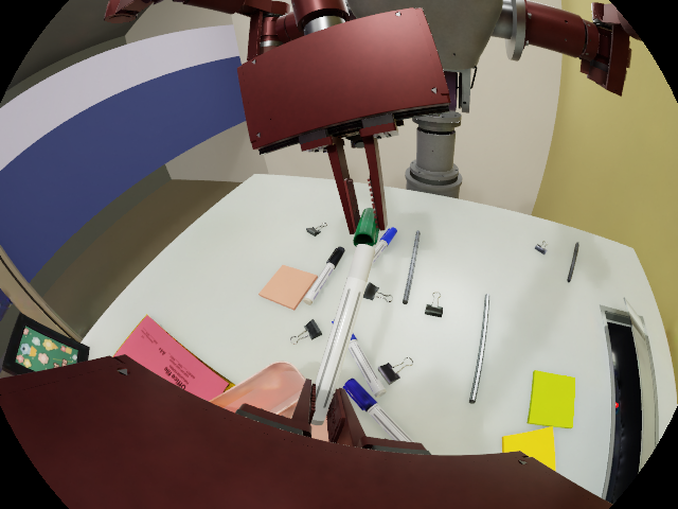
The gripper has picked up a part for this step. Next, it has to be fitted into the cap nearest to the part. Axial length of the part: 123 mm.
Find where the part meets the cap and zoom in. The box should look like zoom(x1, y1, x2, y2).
zoom(310, 190, 420, 300)
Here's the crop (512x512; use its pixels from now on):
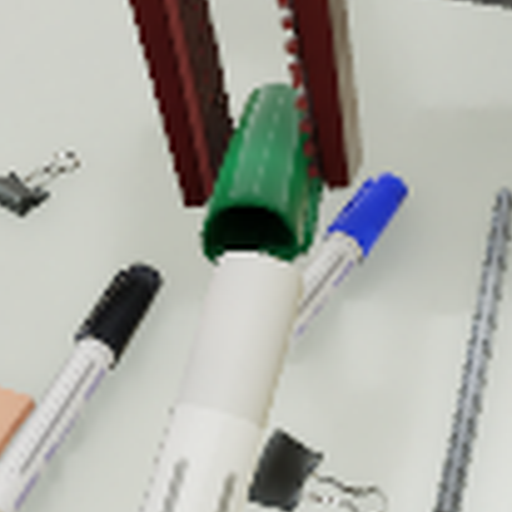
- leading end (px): (262, 268)
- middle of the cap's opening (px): (249, 242)
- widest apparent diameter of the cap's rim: 90 px
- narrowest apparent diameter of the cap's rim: 72 px
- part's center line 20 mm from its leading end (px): (225, 395)
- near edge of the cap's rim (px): (257, 205)
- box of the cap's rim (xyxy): [205, 204, 294, 278]
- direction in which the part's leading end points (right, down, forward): [0.29, -0.92, 0.28]
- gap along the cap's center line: 14.3 mm
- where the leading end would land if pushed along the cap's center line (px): (273, 215)
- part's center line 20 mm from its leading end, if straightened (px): (243, 354)
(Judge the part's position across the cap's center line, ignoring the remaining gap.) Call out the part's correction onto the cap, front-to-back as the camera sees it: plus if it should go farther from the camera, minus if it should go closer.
+6.1 mm
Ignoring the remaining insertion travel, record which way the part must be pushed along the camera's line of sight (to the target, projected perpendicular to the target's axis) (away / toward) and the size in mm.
Away, 6.1 mm
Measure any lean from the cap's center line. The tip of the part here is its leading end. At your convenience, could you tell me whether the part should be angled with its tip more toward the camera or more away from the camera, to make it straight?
Away
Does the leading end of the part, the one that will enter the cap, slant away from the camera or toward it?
toward
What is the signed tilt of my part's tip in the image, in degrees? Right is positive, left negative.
3°
